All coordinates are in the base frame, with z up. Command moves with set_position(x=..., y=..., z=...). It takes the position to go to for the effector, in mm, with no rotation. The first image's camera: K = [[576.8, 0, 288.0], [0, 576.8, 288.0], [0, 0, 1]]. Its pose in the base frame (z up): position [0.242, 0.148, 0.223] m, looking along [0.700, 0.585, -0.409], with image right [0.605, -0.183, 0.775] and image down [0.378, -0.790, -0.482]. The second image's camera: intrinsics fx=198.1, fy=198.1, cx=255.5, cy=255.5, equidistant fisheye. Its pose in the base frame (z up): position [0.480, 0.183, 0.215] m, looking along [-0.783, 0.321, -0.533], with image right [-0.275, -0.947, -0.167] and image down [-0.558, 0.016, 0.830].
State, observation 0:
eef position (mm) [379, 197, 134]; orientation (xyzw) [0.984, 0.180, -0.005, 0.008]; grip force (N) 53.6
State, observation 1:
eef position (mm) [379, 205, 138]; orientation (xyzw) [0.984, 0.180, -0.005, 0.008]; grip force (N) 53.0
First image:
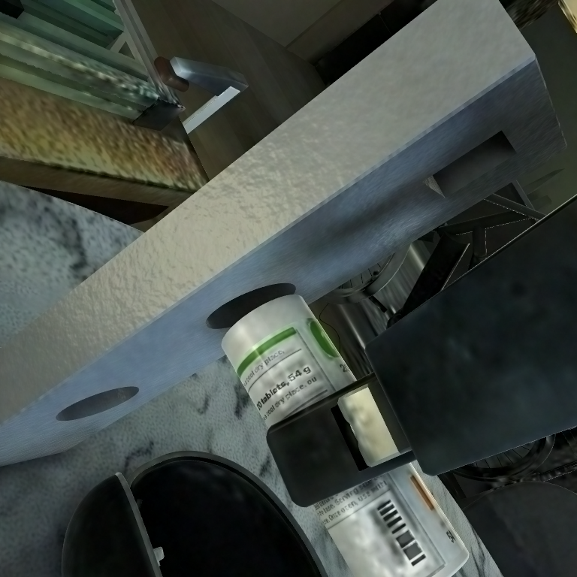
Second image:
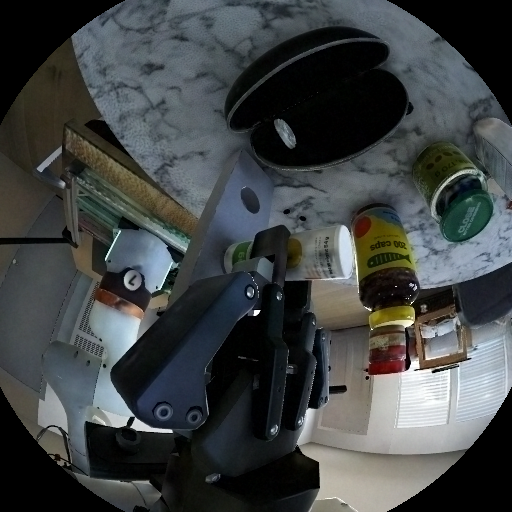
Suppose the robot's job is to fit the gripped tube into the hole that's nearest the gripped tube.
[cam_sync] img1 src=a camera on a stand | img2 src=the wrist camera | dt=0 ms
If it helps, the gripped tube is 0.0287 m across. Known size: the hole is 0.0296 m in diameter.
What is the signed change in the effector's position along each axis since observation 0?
[0, 8, 4]
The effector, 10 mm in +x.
set_position(x=389, y=205, z=138)
